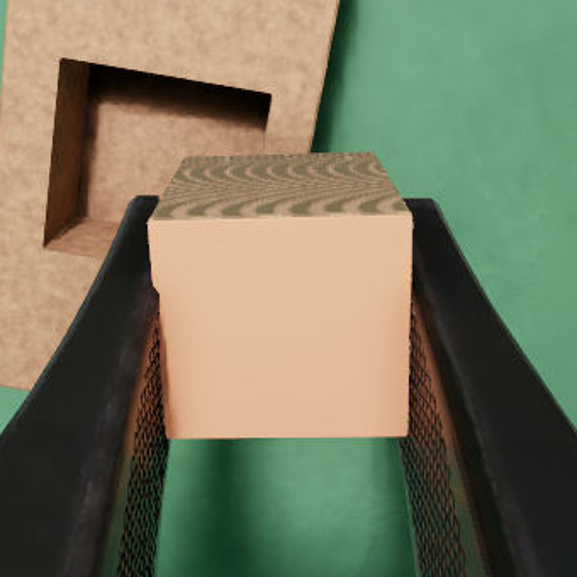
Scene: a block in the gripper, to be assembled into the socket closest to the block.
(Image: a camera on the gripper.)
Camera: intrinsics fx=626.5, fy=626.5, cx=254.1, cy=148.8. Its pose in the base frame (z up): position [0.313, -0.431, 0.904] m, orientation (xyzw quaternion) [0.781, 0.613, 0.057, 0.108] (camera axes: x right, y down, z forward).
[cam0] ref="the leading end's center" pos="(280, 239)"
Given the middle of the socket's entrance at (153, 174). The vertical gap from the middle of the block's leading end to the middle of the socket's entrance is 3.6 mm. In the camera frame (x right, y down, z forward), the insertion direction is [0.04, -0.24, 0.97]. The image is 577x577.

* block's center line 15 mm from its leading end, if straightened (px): (280, 279)
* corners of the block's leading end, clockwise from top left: (183, 156), (374, 150), (373, 319), (194, 322)

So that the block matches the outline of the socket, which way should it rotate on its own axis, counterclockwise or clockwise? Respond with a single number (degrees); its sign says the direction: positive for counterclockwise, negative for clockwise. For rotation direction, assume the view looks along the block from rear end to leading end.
-12

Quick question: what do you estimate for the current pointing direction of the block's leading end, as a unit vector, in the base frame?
[-0.01, -0.01, -1.00]

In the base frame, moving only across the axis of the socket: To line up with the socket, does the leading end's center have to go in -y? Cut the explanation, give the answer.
yes
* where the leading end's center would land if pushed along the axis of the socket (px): (281, 232)

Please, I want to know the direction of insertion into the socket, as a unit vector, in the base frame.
[0.00, 0.00, -1.00]

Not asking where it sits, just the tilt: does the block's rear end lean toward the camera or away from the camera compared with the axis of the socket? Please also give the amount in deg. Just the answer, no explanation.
0 degrees

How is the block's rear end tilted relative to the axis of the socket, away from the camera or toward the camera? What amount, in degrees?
0 degrees

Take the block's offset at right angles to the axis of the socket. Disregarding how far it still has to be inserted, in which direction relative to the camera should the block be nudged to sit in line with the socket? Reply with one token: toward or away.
toward
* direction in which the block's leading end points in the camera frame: [0.04, -0.24, 0.97]

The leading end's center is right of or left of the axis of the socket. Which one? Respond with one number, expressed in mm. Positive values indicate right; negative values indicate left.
23.7

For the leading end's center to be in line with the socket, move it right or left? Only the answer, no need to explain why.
left

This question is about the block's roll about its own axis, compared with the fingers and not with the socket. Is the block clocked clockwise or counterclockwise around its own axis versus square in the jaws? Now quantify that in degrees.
2 degrees counterclockwise
